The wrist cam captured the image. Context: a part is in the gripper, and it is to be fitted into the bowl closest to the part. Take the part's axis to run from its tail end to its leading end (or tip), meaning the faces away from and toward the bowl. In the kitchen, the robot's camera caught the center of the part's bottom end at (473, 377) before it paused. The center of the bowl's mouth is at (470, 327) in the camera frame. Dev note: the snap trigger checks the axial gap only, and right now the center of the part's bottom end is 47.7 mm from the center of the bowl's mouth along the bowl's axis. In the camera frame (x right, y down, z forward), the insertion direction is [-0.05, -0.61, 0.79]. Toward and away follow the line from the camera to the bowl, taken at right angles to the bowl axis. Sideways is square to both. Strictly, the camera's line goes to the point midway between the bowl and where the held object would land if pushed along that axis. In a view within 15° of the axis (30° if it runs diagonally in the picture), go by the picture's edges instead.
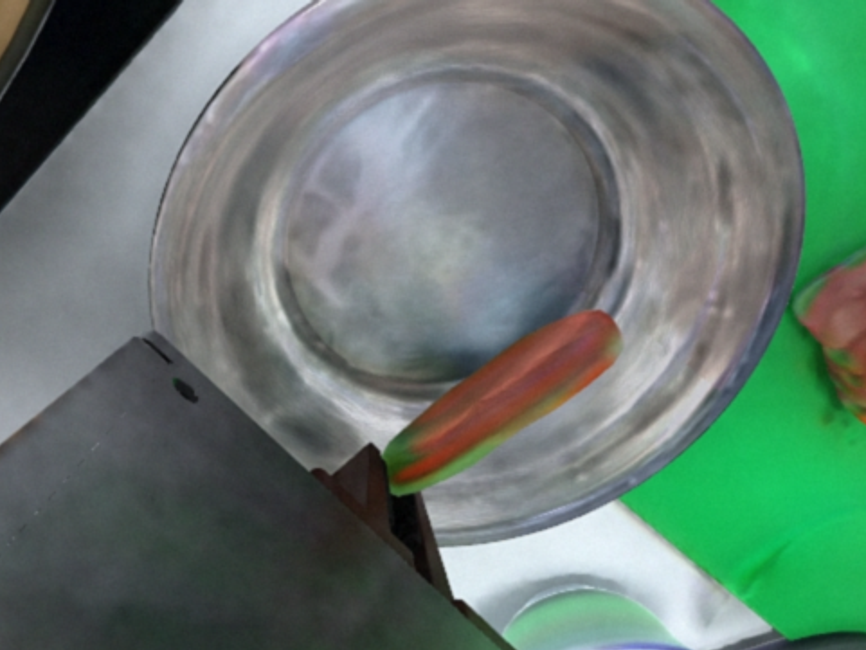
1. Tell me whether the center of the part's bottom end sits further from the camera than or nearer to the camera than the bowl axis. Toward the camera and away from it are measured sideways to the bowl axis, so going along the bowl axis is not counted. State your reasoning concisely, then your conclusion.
Leading end at (473, 377), bowl at (470, 327)
Gap along the axis ≈ 47.7 mm
Pushed straight in, it lands at (445, 298)
Its miss has a component of 35.8 px nearer to the camera
Scale that way ≈ 2.56 px/mm
Offset = 35.8 / 2.56 = 14.0 mm
Final answer: Nearer
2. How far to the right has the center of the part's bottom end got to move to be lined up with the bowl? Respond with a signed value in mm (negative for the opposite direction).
+4.5
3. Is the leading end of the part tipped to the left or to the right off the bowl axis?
Right
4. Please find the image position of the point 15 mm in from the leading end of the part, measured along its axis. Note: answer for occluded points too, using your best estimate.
(481, 413)
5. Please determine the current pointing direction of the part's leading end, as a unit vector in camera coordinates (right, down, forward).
[-0.01, -0.69, 0.72]
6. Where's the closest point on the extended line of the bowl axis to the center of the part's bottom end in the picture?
(502, 408)
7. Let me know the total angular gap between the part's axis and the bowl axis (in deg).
6
